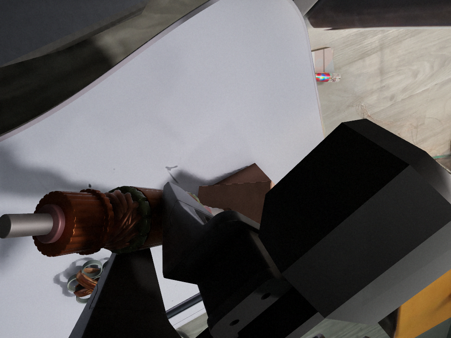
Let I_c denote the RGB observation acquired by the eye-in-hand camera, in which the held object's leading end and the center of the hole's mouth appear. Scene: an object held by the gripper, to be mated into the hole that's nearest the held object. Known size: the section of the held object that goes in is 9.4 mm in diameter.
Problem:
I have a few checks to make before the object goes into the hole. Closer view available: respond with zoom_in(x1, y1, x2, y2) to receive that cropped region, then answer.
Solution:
zoom_in(170, 150, 270, 250)
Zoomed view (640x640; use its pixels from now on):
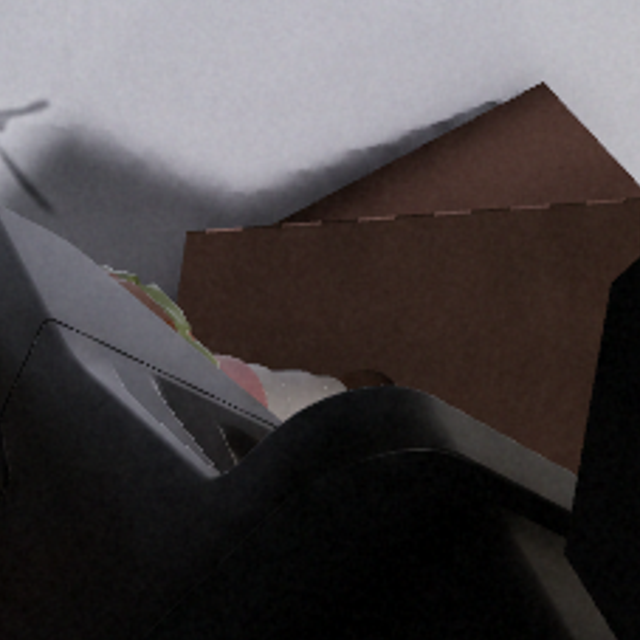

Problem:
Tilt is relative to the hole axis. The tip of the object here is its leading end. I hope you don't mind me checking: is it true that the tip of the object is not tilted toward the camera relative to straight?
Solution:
Yes

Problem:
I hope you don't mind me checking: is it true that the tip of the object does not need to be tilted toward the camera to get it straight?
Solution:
No

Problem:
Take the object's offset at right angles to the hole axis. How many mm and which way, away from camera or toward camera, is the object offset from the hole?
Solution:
2.8 mm toward the camera.

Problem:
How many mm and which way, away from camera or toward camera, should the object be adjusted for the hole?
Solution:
2.8 mm away from the camera.

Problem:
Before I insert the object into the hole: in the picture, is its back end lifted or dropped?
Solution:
Dropped

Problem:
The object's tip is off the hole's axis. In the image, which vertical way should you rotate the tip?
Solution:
Down
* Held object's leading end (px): (327, 403)
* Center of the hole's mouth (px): (359, 417)
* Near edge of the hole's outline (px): (398, 437)
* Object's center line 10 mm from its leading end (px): (297, 405)
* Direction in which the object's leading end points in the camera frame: [0.38, 0.13, 0.91]
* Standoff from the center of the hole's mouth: 14.3 mm
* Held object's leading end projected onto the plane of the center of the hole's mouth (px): (372, 427)
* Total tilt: 16 degrees
